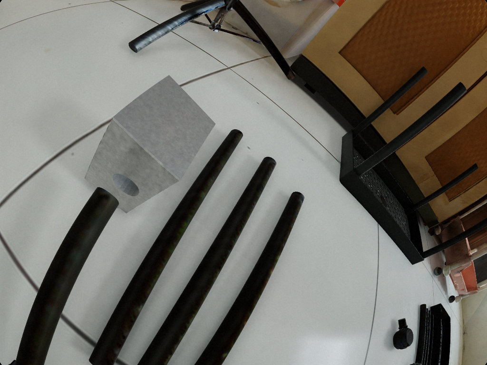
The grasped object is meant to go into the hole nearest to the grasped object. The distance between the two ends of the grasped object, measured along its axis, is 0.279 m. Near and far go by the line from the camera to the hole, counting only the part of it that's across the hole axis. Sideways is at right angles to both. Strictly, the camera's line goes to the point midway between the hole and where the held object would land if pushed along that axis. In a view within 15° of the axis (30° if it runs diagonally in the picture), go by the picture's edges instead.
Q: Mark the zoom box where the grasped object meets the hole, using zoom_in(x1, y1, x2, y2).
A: zoom_in(20, 120, 170, 270)
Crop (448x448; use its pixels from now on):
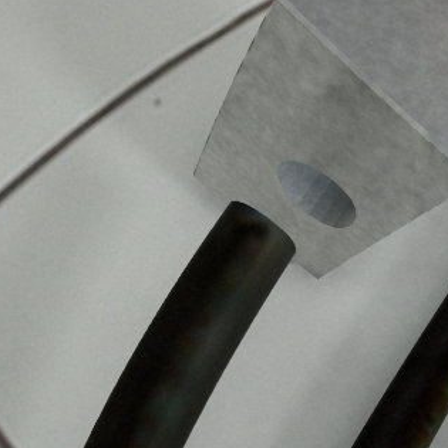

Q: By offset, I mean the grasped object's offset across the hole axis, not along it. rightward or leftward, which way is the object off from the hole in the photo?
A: leftward

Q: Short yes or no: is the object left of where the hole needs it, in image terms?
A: Yes

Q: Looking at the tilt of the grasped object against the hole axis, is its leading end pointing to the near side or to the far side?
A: Near side

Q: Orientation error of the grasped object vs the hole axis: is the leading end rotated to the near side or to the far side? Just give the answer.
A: Near side

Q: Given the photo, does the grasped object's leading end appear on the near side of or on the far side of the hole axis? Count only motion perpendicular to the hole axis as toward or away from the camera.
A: Near side

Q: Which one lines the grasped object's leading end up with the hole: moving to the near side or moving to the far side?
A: Far side

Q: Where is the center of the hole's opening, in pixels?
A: (316, 195)

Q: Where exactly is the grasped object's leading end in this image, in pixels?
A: (263, 228)

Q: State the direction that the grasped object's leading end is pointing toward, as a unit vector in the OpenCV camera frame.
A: [0.29, -0.75, 0.60]

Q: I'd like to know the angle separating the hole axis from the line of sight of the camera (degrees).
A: 65

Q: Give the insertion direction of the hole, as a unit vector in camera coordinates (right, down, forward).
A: [0.23, -0.72, 0.66]

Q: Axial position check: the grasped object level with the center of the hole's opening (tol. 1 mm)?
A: No

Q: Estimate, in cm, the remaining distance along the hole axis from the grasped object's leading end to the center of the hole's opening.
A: 1.6 cm

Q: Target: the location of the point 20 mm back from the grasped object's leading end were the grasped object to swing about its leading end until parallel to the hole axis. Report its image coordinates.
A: (211, 306)

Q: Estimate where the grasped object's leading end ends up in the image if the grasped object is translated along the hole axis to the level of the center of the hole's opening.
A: (303, 174)

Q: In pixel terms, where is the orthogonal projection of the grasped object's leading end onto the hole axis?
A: (279, 249)
